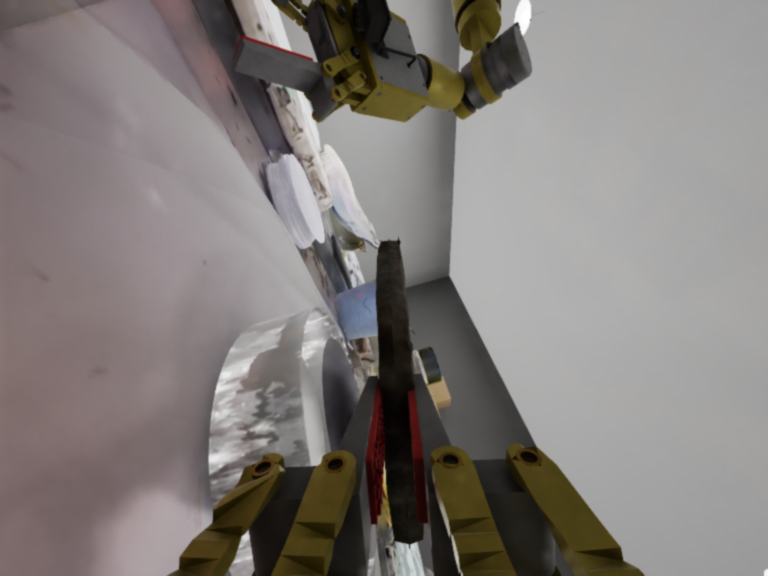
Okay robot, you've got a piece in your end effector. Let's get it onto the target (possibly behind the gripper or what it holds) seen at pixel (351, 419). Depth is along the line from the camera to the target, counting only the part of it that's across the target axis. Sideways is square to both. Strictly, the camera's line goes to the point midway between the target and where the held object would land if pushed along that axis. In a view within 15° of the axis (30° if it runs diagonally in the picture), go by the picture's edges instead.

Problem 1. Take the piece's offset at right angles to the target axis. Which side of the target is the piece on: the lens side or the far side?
the lens side
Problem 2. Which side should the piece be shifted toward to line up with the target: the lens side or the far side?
the far side
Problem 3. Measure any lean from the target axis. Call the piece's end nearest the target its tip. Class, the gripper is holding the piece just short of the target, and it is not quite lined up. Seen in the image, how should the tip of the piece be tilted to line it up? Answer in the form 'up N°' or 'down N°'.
down 11.9°
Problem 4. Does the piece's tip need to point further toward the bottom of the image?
Yes
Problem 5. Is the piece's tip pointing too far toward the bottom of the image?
No
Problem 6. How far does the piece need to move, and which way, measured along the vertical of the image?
24.6 mm toward the bottom
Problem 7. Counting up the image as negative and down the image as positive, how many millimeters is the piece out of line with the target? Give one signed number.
-24.6 mm
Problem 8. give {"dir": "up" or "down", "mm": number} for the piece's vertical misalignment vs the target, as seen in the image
{"dir": "up", "mm": 24.6}
